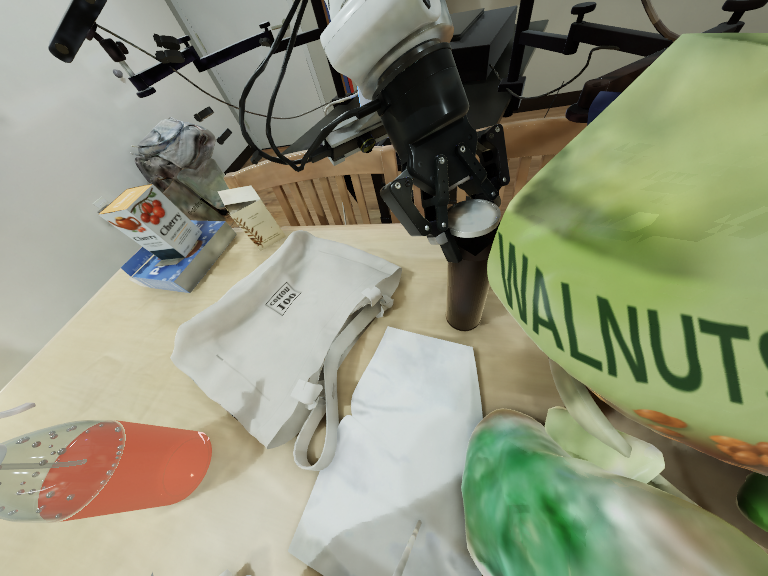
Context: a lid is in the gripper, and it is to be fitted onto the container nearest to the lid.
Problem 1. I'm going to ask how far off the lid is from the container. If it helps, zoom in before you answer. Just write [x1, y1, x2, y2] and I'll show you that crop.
[390, 170, 510, 290]
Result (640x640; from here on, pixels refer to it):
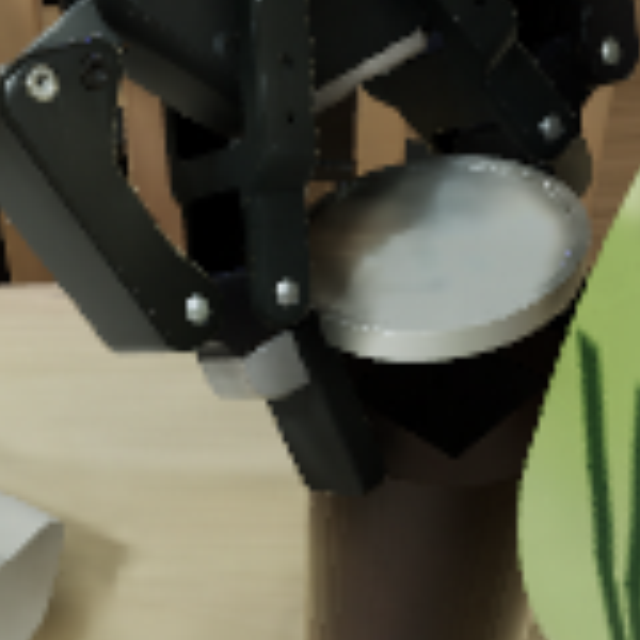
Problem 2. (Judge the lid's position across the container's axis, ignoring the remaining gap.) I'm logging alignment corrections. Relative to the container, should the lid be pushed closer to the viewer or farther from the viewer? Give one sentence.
It should be pushed closer to the viewer.
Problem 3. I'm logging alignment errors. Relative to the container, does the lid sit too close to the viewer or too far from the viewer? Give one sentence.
It sits too far from the viewer.
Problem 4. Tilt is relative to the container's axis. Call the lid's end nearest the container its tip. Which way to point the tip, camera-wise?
Away from the camera.
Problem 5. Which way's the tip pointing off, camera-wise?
Toward the camera.
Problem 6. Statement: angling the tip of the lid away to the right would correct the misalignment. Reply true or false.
false
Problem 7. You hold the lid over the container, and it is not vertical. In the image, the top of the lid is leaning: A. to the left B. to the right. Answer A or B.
A
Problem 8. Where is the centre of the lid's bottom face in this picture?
(429, 268)
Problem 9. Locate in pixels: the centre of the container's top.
(446, 386)
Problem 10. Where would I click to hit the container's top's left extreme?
(310, 377)
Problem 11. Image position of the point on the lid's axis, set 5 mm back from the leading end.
(429, 247)
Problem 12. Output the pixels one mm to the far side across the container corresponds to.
3.5
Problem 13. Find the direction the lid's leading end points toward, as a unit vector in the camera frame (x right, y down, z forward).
[0.26, 0.63, 0.73]
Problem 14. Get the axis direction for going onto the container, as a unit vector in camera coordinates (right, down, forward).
[0.19, 0.57, 0.80]
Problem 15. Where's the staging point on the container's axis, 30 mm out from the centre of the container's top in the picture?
(463, 271)
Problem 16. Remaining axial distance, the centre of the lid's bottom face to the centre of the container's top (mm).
23.4 mm
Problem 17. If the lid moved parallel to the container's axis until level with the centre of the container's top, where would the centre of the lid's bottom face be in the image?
(418, 356)
